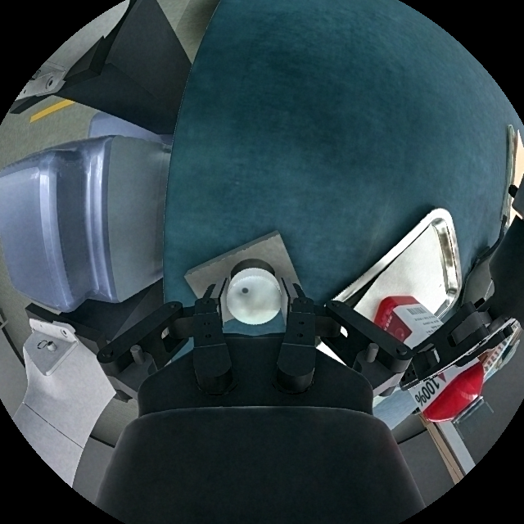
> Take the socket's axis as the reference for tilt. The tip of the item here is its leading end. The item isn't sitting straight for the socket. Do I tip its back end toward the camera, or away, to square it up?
Away
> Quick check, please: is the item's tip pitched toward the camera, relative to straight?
No
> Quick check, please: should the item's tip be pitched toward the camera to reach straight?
Yes
